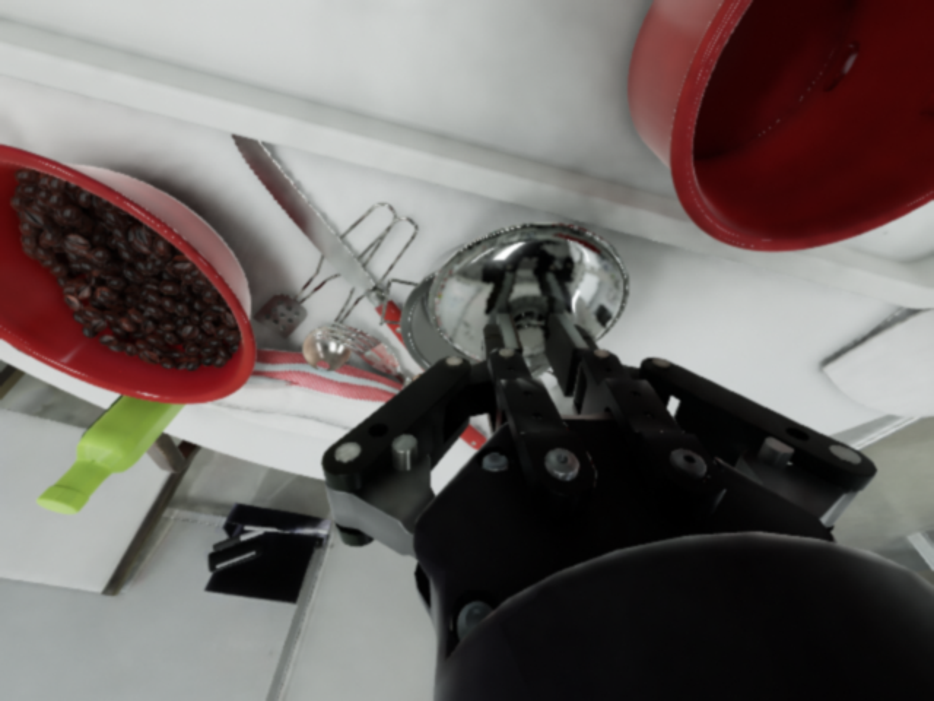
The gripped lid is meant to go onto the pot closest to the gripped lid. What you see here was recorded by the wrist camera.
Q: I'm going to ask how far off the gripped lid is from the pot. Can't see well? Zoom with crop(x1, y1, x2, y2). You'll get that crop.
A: crop(350, 30, 820, 500)
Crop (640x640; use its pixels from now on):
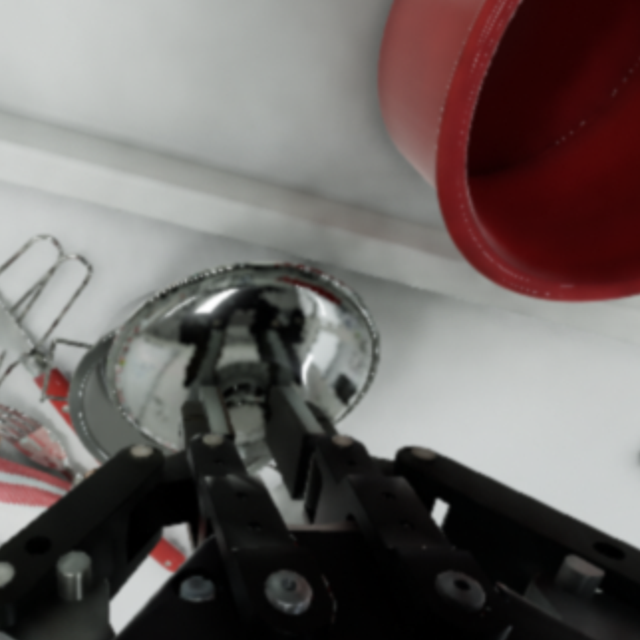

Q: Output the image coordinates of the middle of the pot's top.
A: (182, 418)

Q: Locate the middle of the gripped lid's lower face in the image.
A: (239, 377)

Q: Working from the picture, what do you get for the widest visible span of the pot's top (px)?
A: 233

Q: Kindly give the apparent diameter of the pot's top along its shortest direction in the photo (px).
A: 178

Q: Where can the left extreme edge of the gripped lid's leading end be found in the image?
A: (108, 386)

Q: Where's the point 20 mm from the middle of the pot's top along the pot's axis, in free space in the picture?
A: (181, 450)

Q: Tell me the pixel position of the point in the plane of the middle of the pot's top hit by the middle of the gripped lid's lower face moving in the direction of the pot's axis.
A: (236, 350)

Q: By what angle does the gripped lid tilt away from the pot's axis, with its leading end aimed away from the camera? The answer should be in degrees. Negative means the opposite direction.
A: -9

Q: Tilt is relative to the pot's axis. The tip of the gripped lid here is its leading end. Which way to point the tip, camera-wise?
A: Away from the camera.

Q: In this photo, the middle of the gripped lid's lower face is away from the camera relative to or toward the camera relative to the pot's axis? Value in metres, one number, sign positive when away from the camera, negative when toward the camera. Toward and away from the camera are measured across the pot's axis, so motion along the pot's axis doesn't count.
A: -0.033

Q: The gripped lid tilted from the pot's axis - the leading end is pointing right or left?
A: left

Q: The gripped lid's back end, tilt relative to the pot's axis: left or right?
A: right
